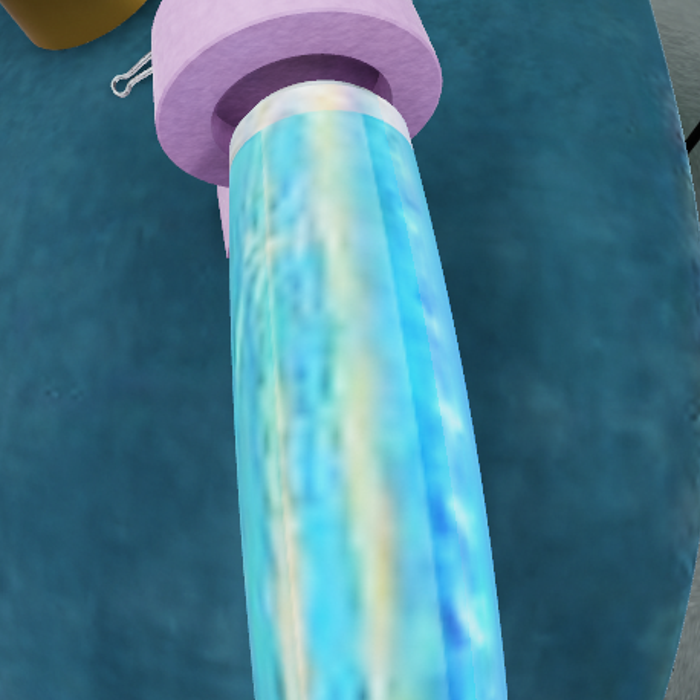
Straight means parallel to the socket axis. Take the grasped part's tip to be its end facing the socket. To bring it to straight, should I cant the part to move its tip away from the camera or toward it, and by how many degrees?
Tip toward the camera, 10°
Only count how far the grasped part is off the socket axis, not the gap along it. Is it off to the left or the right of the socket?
right
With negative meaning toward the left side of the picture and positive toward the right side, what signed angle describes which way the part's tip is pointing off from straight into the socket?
+5°
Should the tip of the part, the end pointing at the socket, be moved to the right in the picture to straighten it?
No
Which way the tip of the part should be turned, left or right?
It should be turned to the left.
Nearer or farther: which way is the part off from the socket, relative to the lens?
Nearer
